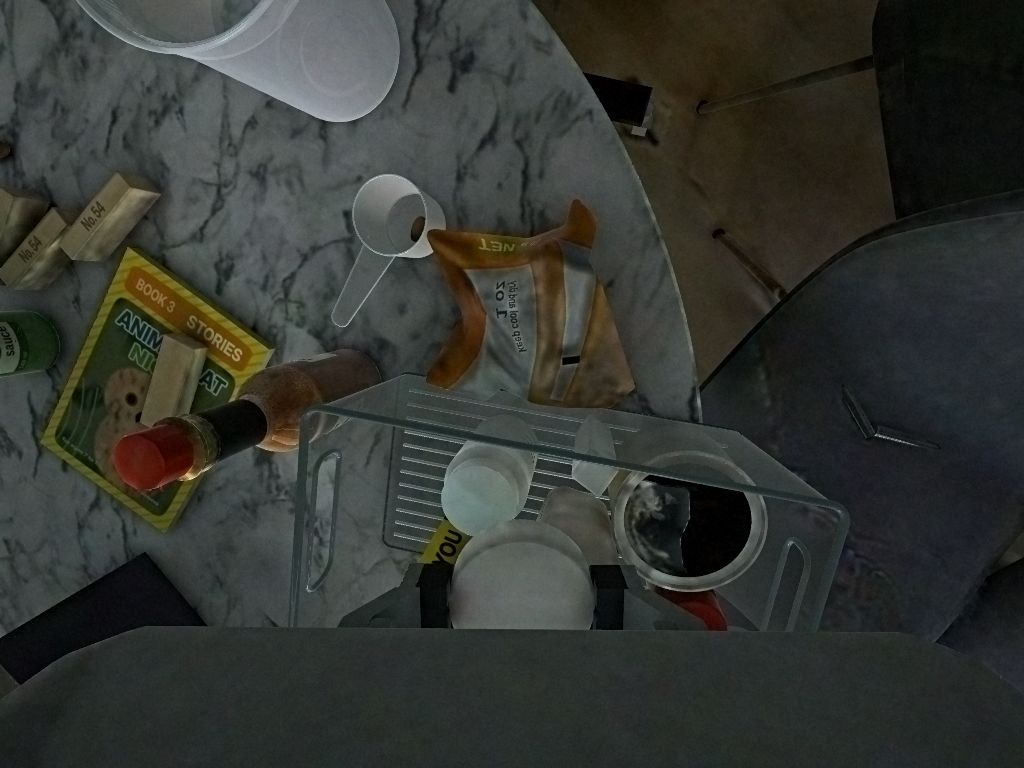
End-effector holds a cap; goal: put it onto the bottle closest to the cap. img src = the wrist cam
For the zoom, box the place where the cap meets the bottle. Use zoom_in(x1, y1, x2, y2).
zoom_in(350, 370, 660, 680)
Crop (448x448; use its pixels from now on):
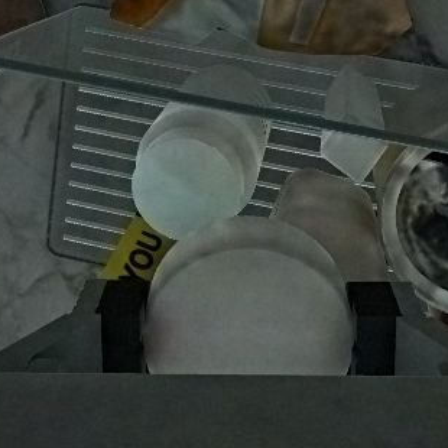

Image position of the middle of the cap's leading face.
(247, 306)

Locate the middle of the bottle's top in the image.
(185, 190)

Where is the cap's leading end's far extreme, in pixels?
(216, 388)

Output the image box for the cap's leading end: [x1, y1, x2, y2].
[149, 215, 345, 392]

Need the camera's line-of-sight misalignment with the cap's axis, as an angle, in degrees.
34°

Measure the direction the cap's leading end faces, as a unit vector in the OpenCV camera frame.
[0.01, -0.20, 0.98]

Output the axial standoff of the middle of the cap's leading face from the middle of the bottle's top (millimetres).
87.0 mm

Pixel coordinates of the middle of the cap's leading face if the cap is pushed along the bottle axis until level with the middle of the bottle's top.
(277, 163)

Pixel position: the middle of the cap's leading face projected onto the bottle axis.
(111, 340)

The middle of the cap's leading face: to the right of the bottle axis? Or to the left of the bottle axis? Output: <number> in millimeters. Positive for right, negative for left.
28.1

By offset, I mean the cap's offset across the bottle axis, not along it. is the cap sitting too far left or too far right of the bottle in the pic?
too far right

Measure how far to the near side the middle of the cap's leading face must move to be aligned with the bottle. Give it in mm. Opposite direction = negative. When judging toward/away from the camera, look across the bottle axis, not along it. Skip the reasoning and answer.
-22.6

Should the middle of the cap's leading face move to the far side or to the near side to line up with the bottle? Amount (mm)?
far side, 22.6 mm

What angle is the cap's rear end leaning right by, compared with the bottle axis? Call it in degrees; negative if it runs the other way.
7

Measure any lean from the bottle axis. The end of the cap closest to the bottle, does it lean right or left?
It leans left.
